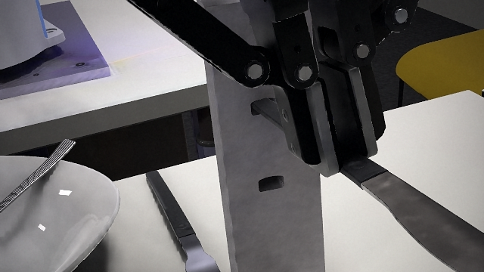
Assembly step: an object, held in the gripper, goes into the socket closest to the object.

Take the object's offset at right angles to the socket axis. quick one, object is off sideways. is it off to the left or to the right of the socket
to the left
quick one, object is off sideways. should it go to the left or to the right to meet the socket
to the right
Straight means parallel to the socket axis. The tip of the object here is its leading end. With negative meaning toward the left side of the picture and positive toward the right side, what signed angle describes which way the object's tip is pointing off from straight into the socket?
-7°
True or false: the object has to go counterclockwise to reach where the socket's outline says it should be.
False.
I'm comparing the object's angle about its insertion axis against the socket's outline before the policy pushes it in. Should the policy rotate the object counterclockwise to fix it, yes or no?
No.
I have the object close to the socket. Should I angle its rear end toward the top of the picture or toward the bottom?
Bottom
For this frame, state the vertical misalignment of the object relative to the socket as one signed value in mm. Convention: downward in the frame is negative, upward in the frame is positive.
+3.2 mm
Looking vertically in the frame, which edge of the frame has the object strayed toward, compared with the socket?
The top edge
